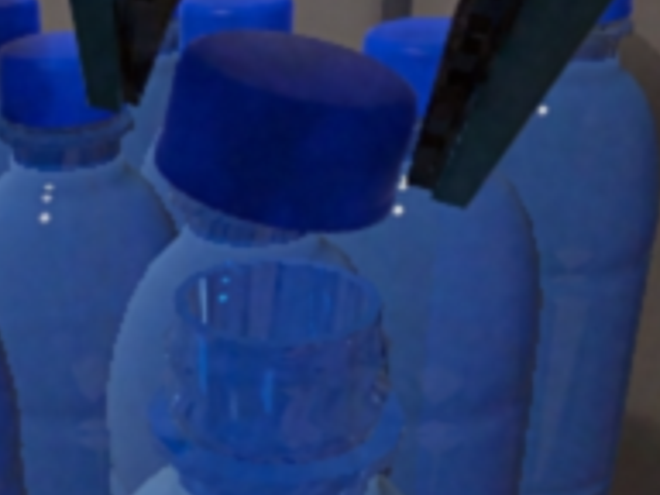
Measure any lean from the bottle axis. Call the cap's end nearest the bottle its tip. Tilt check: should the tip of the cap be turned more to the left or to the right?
right
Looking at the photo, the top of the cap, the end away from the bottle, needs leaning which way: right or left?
left
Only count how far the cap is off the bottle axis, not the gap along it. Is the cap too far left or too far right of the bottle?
left
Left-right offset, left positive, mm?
0.8 mm
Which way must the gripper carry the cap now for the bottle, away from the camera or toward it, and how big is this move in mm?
Toward the camera, 10.4 mm.
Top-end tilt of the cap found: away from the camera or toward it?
The top end is tilted 2° toward the camera.
